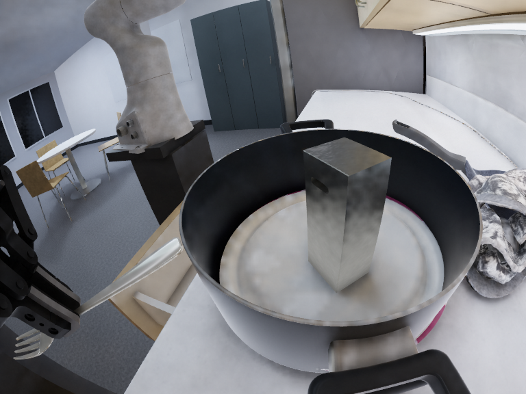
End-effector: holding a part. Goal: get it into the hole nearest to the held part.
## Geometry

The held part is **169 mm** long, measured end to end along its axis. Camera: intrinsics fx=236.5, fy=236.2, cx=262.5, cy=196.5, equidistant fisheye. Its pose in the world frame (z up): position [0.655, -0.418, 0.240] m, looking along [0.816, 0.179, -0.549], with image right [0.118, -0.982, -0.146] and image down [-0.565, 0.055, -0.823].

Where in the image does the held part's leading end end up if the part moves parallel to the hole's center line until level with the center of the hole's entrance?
(317, 187)
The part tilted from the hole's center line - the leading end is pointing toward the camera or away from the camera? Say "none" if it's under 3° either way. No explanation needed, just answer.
none
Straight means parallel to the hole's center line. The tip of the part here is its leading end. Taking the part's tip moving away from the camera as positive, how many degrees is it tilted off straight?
-2°
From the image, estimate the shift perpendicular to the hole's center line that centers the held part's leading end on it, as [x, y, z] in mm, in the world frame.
[-1.9, -1.2, 3.1]
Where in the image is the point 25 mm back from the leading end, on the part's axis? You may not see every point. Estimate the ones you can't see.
(145, 266)
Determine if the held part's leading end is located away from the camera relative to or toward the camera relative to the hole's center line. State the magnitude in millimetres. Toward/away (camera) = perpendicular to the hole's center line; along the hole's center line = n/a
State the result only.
Away, 4 mm
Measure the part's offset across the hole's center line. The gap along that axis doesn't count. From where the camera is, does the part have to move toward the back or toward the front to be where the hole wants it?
front
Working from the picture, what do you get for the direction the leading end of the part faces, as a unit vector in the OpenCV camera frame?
[0.80, -0.55, 0.25]
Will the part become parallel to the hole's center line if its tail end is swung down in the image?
No
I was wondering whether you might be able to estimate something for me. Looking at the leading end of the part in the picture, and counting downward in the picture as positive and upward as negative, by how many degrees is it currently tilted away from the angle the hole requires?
-12°
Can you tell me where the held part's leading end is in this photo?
(180, 242)
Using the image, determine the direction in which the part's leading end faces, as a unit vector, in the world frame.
[0.60, -0.77, 0.20]
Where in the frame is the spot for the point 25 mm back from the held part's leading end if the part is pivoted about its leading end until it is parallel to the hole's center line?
(140, 258)
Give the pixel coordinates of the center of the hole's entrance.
(319, 184)
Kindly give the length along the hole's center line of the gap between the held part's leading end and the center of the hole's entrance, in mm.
88 mm
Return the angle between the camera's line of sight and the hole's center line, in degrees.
60°
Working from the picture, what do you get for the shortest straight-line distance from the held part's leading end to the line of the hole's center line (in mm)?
4 mm
